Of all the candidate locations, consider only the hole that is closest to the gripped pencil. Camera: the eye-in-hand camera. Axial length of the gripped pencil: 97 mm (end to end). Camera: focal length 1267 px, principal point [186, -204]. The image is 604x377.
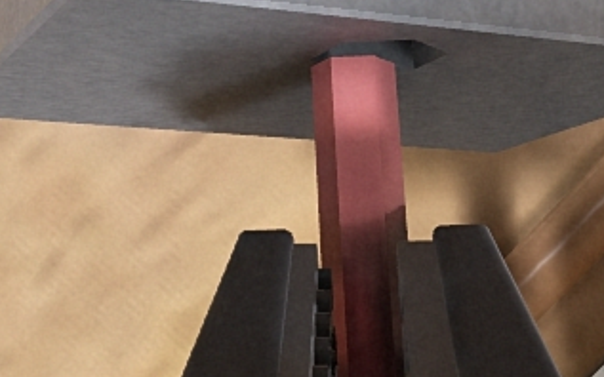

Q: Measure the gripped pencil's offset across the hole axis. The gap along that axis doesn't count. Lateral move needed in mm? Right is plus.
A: 2.5 mm

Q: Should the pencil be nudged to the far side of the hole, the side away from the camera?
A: Yes

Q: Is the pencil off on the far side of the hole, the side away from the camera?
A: No
